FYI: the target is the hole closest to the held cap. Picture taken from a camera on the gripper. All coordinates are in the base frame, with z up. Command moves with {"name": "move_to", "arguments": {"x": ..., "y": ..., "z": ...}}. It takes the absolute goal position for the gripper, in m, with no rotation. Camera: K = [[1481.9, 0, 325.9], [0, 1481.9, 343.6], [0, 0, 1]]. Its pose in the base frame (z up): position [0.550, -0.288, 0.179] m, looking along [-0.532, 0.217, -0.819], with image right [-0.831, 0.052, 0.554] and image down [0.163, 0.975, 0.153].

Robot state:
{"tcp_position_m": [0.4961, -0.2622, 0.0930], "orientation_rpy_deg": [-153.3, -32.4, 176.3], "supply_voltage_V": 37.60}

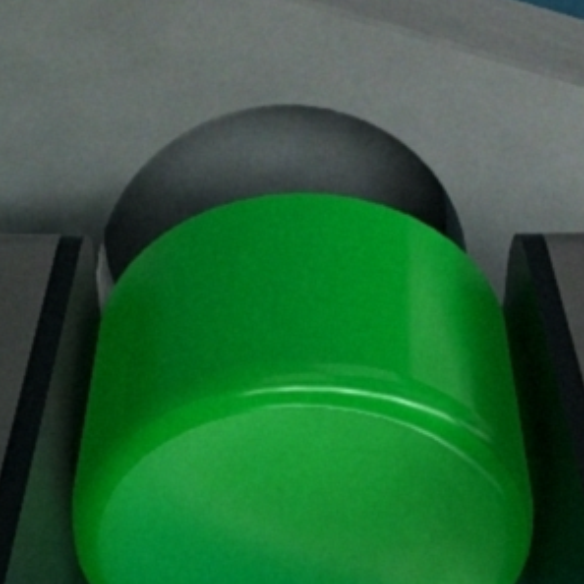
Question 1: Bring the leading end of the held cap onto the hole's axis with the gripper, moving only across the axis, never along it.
{"name": "move_to", "arguments": {"x": 0.4963, "y": -0.2606, "z": 0.0925}}
